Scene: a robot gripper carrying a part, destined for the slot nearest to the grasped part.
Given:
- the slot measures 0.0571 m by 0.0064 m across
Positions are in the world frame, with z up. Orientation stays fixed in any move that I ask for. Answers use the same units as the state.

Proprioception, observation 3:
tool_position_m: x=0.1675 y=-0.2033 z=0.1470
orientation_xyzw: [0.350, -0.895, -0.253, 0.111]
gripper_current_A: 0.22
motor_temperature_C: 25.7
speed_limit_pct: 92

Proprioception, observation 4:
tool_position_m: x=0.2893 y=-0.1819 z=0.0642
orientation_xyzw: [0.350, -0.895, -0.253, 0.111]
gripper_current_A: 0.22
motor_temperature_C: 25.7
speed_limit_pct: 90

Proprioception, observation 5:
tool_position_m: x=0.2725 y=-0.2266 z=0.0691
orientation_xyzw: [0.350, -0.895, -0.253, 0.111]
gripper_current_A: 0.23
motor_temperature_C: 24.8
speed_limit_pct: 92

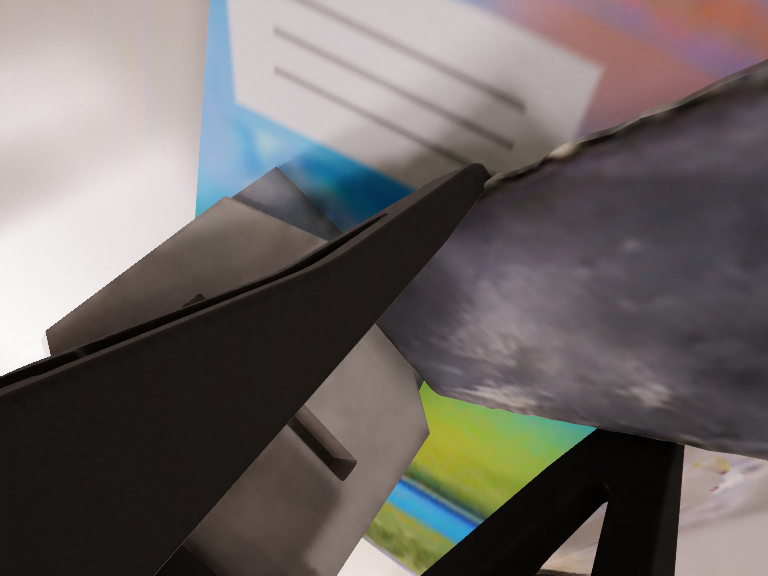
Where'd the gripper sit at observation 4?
x=0.2893 y=-0.1819 z=0.0642

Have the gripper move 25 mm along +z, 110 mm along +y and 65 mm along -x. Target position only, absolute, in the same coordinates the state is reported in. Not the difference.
x=0.2075 y=-0.1166 z=0.0941
